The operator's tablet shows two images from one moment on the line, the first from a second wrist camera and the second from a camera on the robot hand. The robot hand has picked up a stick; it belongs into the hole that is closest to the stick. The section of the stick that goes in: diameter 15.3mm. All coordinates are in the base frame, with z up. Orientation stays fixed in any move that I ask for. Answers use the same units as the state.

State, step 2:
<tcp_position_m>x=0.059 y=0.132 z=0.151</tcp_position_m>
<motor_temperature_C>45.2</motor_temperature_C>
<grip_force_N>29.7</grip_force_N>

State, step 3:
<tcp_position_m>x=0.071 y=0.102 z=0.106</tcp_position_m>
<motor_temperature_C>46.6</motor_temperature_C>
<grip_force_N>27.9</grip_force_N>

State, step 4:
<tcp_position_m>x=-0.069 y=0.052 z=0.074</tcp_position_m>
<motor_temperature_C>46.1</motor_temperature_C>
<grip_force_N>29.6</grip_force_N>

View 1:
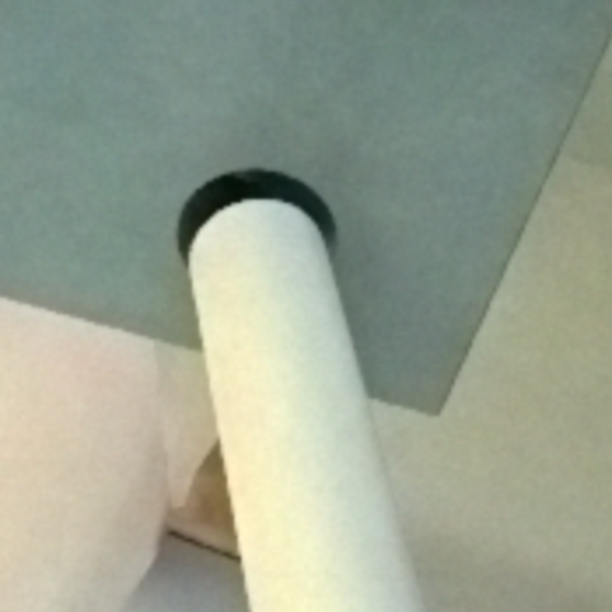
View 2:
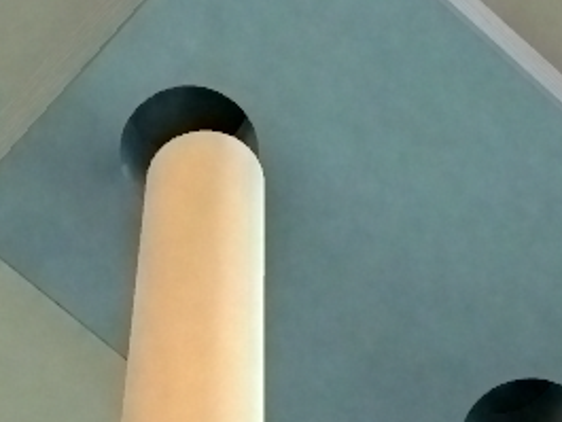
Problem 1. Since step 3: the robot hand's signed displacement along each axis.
x=-0.140 y=-0.050 z=-0.032
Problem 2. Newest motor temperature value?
46.1 C
